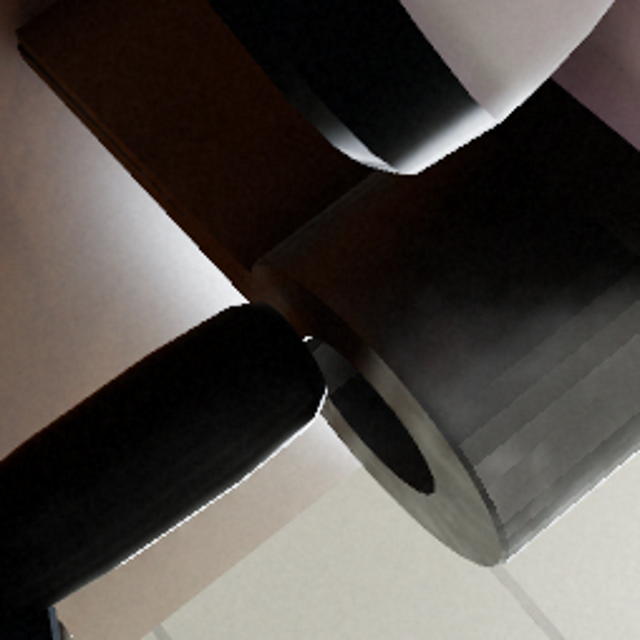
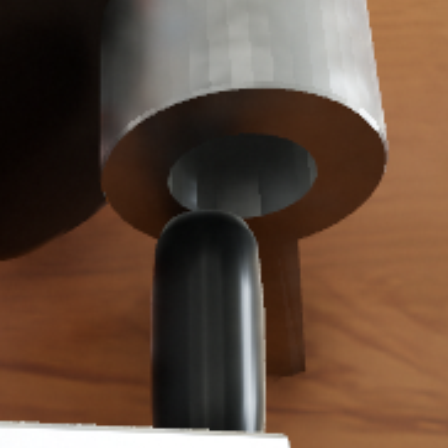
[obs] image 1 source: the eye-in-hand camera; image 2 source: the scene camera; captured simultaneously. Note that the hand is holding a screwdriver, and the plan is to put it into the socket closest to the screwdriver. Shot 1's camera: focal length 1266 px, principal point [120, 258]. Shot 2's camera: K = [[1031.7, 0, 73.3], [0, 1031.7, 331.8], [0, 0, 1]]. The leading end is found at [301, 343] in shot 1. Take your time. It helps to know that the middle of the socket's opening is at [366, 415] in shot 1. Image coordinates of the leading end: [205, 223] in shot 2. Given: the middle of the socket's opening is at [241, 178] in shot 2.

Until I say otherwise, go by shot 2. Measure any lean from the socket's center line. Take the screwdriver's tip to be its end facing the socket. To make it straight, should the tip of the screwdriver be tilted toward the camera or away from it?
The tip should be tilted 2° away from the camera.
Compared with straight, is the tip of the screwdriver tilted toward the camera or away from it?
The tip is tilted 2° toward the camera.
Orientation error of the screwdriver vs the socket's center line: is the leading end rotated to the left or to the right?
right
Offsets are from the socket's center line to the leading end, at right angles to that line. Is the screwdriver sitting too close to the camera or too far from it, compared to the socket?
Too far
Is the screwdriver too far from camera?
Yes
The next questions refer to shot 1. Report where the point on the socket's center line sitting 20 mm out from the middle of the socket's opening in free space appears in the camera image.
[214, 536]
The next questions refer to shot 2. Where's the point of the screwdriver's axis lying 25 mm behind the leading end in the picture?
[207, 384]
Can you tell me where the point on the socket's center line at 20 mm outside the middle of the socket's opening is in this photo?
[251, 308]
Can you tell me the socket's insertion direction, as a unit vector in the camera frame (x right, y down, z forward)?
[0.01, -0.90, 0.44]
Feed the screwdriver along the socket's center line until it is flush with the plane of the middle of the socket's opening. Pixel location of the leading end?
[205, 215]
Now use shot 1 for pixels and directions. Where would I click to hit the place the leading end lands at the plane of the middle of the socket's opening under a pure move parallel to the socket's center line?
[310, 335]
